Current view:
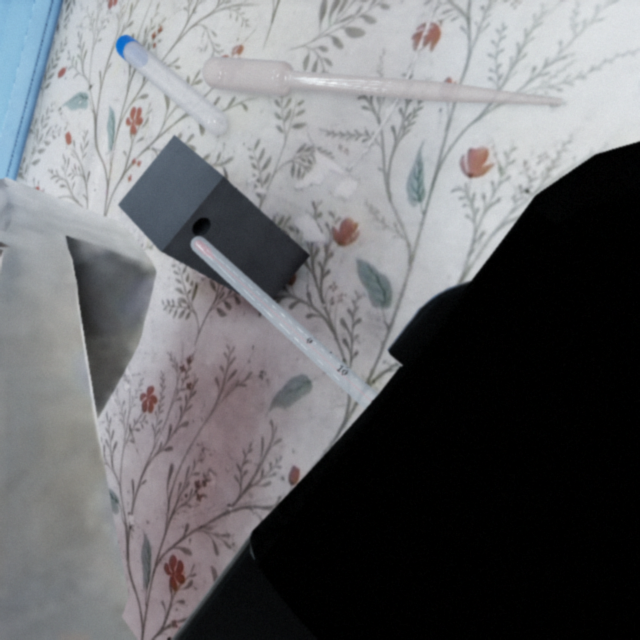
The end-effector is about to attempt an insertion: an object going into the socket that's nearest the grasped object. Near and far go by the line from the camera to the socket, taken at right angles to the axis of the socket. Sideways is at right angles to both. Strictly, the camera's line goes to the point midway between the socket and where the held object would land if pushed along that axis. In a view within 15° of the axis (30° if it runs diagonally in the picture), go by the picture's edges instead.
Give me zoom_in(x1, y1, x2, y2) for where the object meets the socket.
zoom_in(130, 210, 260, 340)
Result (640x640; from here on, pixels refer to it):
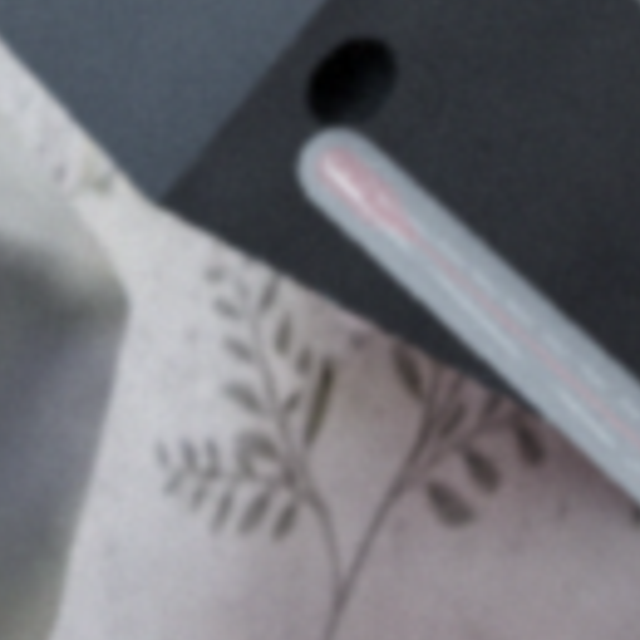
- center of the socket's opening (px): [352, 83]
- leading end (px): [316, 148]
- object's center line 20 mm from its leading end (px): [508, 323]
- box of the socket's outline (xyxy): [307, 37, 396, 127]
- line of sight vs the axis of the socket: 46°
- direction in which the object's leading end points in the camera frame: [-0.70, -0.60, 0.39]
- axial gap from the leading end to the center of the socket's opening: 3.4 mm
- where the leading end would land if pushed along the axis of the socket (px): [288, 121]
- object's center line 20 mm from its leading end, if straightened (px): [490, 322]
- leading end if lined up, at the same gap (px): [380, 110]
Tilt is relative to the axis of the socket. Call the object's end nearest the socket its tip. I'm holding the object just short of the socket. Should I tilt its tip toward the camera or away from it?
Away from the camera.
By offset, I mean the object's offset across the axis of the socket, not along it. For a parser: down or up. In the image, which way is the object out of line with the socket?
down
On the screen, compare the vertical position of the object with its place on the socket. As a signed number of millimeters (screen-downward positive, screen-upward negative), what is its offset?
+4.7 mm
